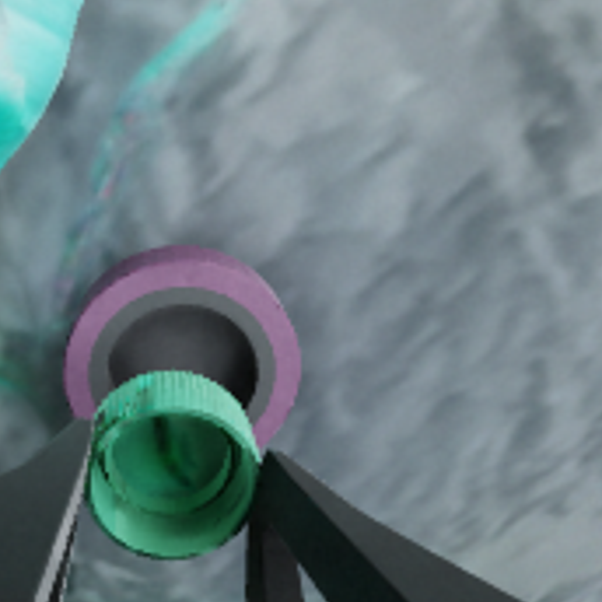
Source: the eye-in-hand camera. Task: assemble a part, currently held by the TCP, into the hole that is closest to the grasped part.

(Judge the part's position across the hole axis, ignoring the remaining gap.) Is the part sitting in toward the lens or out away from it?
out
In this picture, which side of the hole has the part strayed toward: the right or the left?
It has strayed toward the left.
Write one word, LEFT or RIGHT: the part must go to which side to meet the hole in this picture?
RIGHT
